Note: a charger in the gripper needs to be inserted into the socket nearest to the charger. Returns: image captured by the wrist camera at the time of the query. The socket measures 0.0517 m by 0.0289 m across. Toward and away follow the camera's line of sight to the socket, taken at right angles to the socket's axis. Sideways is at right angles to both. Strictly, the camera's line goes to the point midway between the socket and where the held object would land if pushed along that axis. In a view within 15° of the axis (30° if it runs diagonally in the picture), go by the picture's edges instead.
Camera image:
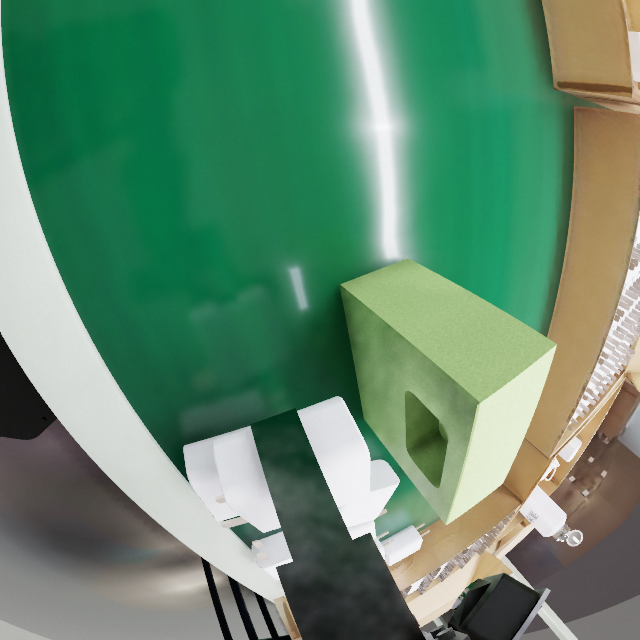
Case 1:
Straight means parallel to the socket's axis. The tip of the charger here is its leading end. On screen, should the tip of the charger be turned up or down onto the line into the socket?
up
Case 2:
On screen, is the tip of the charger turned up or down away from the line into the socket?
down
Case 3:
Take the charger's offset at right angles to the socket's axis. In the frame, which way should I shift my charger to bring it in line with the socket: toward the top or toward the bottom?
bottom
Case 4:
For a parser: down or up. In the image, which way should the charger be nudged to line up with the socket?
down
